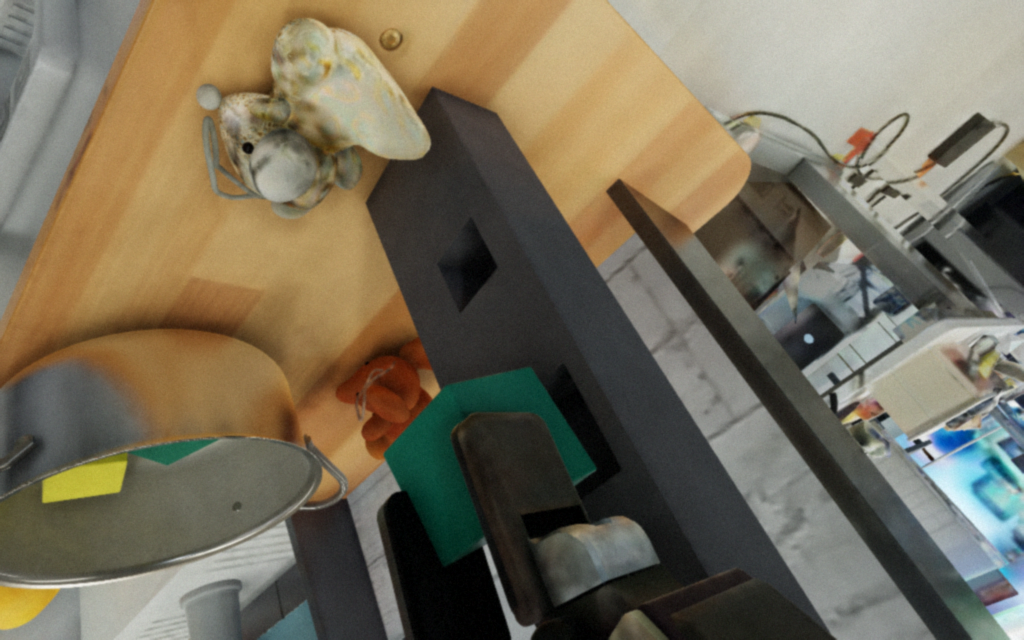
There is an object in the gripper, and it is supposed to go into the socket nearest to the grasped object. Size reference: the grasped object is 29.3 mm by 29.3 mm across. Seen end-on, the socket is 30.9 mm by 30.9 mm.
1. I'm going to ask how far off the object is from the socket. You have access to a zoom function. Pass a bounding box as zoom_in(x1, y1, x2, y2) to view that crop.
zoom_in(300, 260, 650, 610)
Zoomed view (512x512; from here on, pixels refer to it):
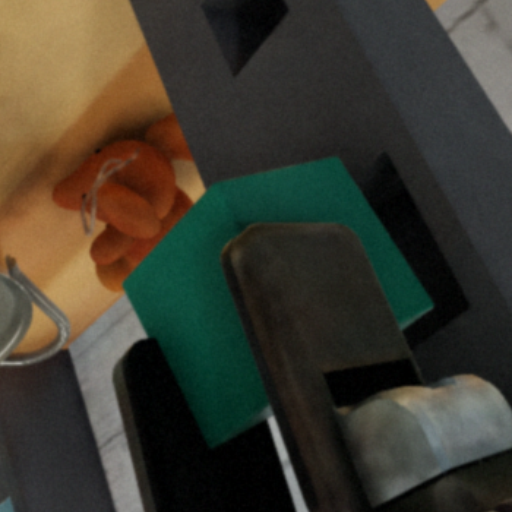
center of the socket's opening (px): (371, 270)
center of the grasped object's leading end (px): (332, 272)
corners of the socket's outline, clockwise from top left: (290, 241), (385, 149), (471, 306), (356, 390)
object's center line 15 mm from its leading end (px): (274, 294)
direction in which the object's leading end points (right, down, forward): [0.63, -0.07, 0.77]

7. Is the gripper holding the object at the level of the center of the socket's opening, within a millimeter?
no
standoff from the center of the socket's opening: 9.0 mm
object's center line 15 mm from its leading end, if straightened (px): (266, 280)
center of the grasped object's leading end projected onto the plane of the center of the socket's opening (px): (368, 267)

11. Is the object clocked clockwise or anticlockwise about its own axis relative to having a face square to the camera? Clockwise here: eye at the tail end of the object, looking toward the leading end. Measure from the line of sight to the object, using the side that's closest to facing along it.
anticlockwise

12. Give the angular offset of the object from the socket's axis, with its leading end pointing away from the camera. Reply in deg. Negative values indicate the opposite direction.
+5

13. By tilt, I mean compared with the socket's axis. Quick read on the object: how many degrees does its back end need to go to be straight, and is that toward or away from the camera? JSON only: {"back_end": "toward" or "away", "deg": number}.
{"back_end": "away", "deg": 5}

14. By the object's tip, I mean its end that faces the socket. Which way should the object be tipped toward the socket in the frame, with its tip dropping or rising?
dropping

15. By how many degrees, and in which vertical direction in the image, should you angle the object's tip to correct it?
9° down

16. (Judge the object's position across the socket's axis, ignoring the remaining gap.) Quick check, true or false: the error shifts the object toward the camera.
False

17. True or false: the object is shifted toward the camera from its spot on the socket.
False
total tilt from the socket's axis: 10°
